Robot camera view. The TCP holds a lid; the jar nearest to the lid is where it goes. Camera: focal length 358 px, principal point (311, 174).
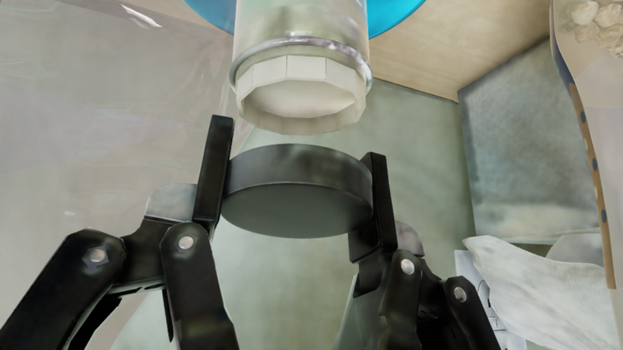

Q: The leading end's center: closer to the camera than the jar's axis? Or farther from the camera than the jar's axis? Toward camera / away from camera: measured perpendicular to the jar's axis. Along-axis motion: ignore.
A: Farther
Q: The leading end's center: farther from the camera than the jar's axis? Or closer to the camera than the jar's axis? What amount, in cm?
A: Farther, 0.59 cm
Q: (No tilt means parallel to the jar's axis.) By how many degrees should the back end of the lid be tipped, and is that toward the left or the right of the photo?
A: 2°, toward the right.
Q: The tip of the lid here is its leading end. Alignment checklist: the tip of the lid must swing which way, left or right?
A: left
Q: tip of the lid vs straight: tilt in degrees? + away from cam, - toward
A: +11°
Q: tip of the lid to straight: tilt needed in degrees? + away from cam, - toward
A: -11°
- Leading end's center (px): (297, 182)
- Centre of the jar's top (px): (300, 111)
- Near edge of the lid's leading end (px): (298, 142)
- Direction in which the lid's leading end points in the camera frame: [0.02, -0.89, 0.46]
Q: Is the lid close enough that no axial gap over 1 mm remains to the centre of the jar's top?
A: No
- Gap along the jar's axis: 2.36 cm
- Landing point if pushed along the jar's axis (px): (298, 118)
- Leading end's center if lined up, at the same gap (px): (300, 177)
